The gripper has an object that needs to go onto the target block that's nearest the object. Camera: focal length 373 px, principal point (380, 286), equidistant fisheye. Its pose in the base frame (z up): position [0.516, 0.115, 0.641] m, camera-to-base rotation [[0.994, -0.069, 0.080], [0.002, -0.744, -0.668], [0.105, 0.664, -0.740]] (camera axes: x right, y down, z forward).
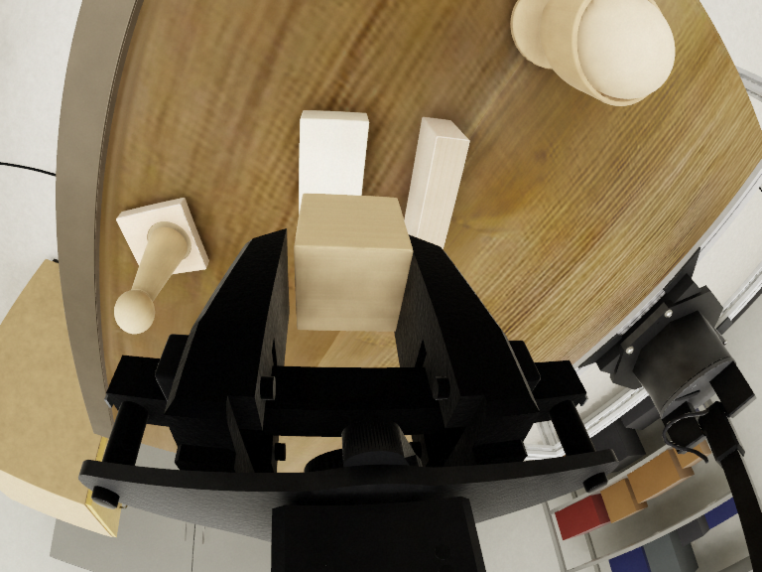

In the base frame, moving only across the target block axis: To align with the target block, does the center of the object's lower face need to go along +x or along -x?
-x
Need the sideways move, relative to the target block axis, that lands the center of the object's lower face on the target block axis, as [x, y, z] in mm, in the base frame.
[-6.2, -11.1, 0.0]
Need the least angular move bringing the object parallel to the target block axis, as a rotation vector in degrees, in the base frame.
[1, 0, 0]
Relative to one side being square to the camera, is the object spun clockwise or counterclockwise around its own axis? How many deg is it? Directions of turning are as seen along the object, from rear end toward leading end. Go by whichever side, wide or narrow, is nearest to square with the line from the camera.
Clockwise, 6.5 degrees
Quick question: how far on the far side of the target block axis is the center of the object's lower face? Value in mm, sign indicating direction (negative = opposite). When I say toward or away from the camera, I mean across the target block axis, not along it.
-11.3
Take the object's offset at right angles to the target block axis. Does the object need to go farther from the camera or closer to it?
Farther from the camera, by 11.3 mm.
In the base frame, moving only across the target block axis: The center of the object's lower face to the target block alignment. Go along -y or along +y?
-y
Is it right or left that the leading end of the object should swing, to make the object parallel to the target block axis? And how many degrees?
Left, 0.3 degrees
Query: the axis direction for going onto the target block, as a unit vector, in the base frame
[0.00, 0.00, -1.00]
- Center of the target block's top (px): (331, 181)
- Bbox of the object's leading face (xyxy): [302, 192, 397, 271]
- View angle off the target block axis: 25.6 degrees
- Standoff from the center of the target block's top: 62.2 mm
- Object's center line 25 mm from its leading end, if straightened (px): (350, 288)
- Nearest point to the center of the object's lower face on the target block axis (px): (330, 263)
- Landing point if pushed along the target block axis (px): (343, 158)
